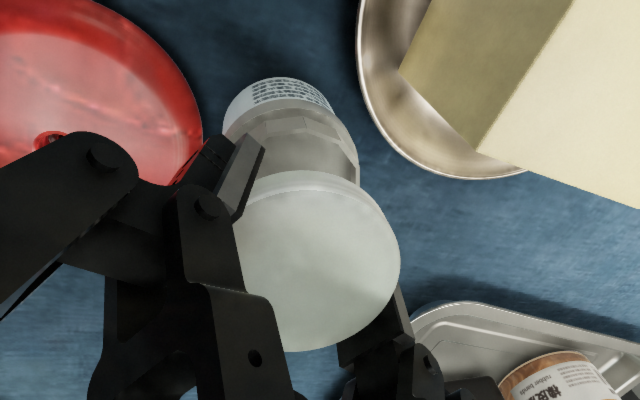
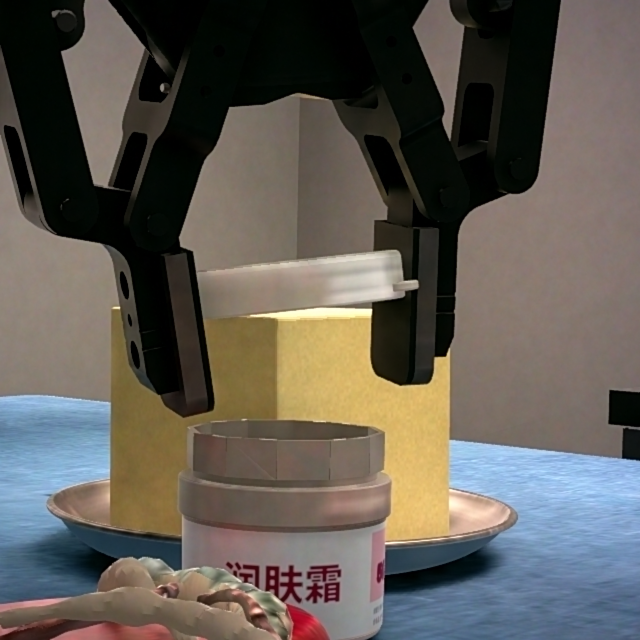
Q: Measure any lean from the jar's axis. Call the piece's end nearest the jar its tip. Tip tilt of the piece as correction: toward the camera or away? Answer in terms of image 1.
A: As correction, the tip should be tilted 7° toward the camera.
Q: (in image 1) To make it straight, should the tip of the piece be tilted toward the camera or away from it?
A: The tip should be tilted 7° toward the camera.
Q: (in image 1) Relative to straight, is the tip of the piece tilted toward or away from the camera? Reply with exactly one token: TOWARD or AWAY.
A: AWAY
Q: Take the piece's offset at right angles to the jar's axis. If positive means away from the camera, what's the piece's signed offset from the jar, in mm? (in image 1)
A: +2 mm
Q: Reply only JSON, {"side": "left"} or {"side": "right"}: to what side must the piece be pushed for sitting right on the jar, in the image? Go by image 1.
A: {"side": "right"}
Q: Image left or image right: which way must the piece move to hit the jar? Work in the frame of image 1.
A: Image right
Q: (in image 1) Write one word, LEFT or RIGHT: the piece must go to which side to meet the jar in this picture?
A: RIGHT
